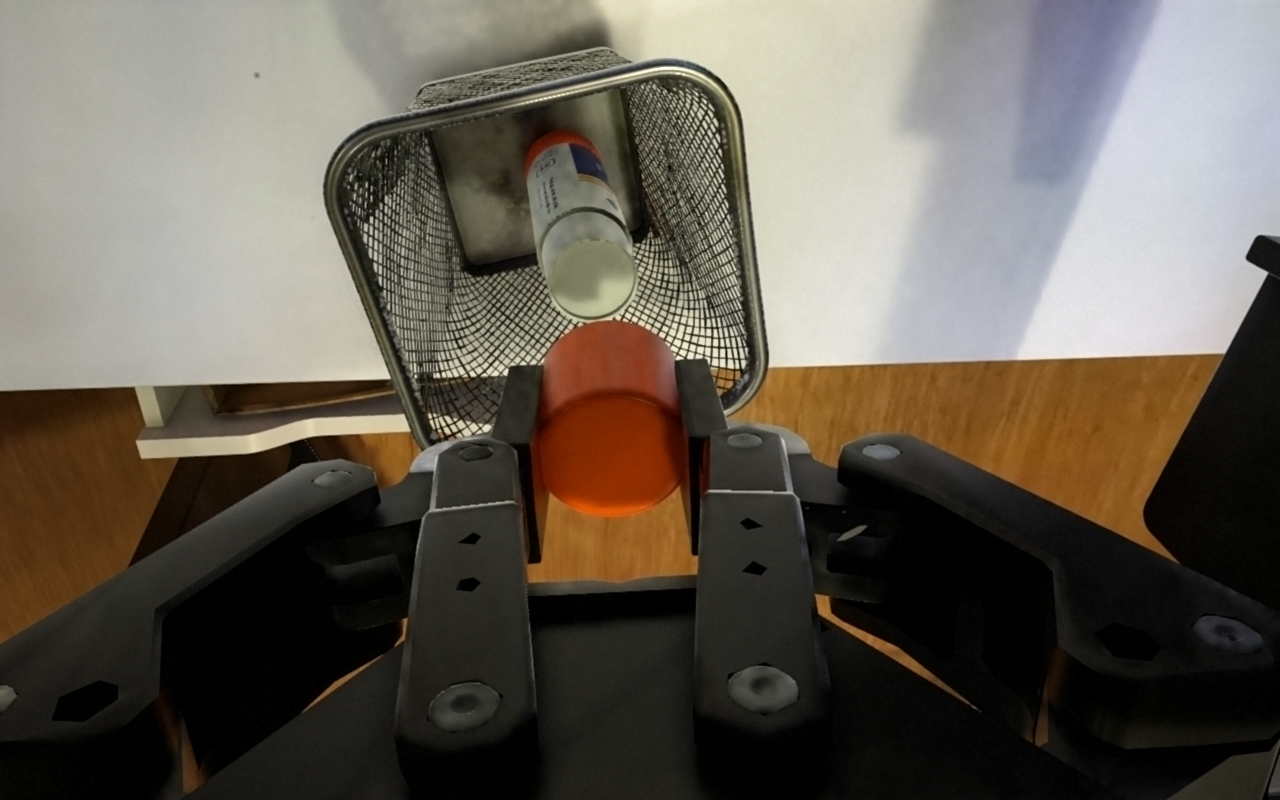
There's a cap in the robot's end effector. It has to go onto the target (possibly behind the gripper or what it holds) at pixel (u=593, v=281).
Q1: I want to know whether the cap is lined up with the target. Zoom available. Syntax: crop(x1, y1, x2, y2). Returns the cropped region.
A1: crop(340, 140, 810, 610)
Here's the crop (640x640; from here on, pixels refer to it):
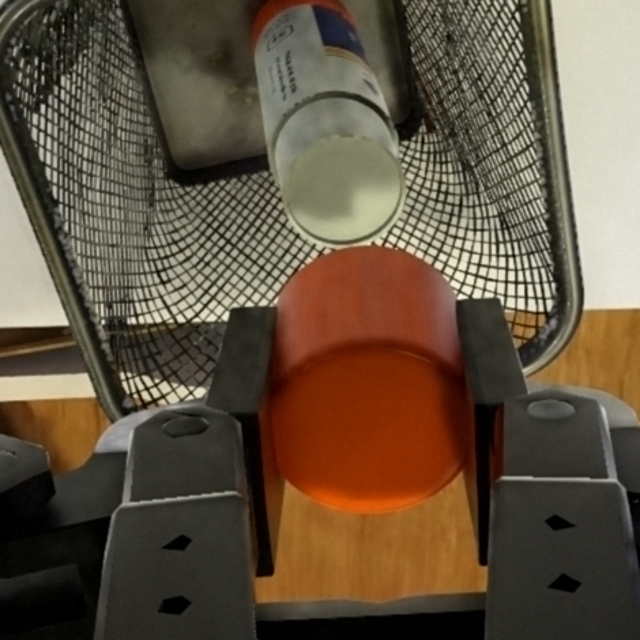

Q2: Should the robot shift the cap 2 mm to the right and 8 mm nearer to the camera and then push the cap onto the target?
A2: Not yet. That move goes the wrong way. Swing the cap's back end 6° to the right, pivoting on its leading end. Shift the cap 2 mm to the right and 8 mm further from the camera. Then push it straight on.

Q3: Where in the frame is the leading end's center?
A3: (367, 329)

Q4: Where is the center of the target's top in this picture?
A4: (344, 192)

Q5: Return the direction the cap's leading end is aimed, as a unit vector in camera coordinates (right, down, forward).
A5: [-0.05, -0.53, 0.84]

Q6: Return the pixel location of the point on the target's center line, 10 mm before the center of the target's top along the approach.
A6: (350, 214)

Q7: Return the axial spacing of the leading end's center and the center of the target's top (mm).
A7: 65

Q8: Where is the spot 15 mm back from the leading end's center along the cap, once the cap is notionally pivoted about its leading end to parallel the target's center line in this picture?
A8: (381, 386)

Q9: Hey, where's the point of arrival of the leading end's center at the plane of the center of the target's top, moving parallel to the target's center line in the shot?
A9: (325, 156)
